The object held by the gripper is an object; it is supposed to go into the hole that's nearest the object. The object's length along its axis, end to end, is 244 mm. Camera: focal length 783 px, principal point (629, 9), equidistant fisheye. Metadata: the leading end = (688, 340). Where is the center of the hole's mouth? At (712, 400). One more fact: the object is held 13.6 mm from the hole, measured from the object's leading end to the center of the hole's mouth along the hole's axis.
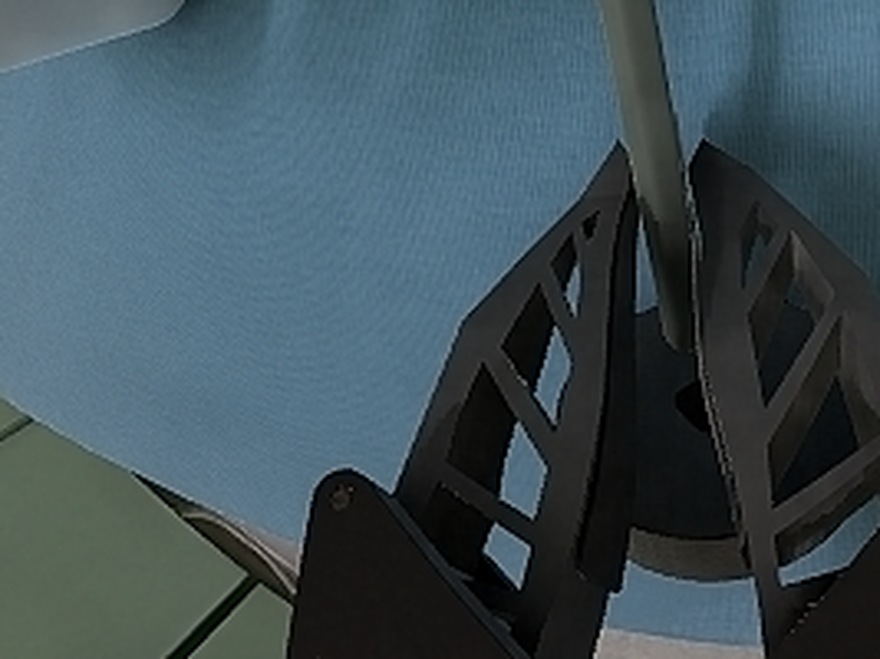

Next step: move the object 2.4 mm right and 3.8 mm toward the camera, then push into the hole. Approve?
No. Tilt the object's tail end 3.0° toward the camera, pivoting on its leading end. Then make that move, and slide it straight in.
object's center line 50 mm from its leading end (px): (642, 87)
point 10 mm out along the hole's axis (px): (707, 366)
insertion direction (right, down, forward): [0.15, 0.91, 0.40]
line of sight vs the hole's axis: 37.5°
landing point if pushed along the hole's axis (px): (696, 387)
